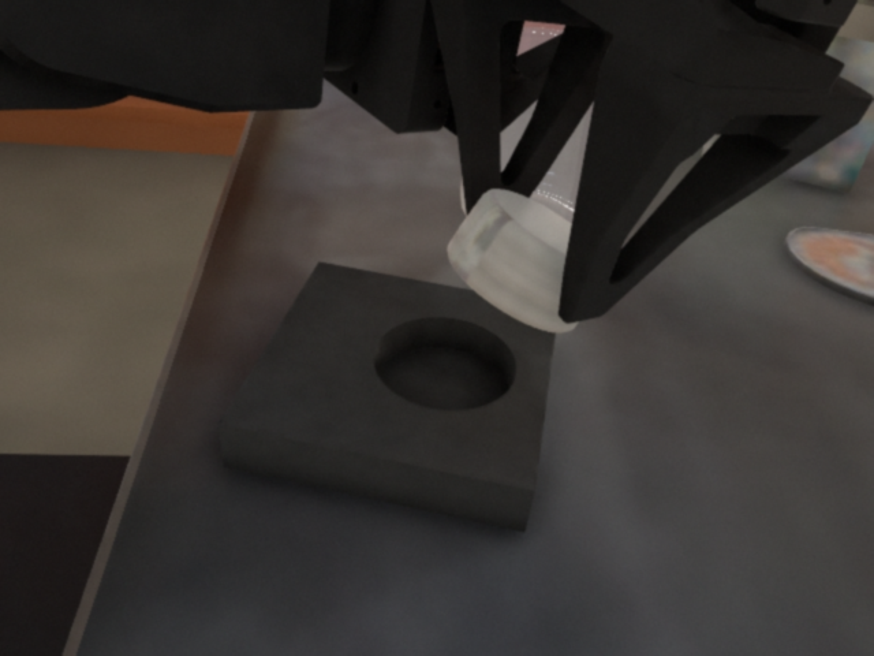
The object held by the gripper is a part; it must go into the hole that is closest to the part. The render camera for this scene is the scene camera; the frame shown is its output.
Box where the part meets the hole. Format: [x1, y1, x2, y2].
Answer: [240, 50, 700, 510]
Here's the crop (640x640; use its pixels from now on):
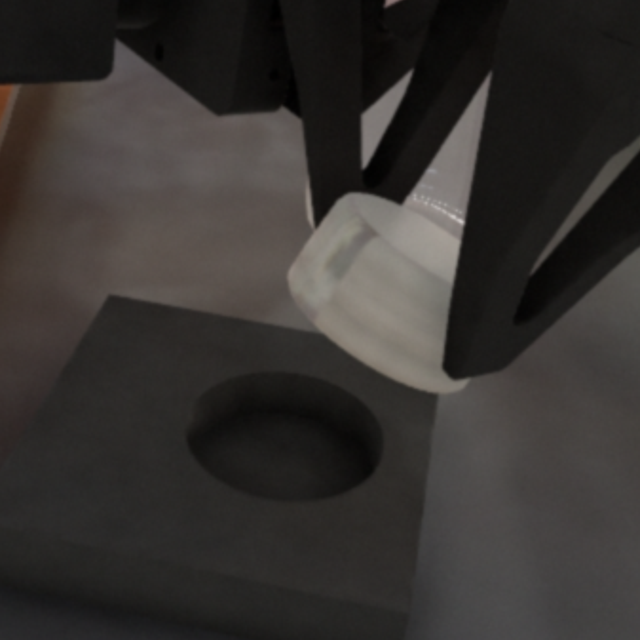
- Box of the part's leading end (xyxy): [284, 268, 463, 397]
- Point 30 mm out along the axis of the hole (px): [299, 315]
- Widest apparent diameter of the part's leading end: 209 px
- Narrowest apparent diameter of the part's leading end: 68 px
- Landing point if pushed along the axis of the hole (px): [356, 436]
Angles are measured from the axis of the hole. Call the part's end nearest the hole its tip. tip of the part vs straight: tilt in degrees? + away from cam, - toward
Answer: -12°
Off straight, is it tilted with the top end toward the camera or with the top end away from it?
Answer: Top away
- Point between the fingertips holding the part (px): [404, 304]
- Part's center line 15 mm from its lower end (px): [415, 268]
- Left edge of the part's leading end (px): [284, 277]
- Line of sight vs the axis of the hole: 51 deg
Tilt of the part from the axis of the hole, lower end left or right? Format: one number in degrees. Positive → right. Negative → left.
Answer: -23
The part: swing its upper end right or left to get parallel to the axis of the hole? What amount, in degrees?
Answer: 23 deg left
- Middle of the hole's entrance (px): [284, 431]
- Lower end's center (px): [375, 329]
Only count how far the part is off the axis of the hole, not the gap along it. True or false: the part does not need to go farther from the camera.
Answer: True
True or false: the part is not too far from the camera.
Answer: False
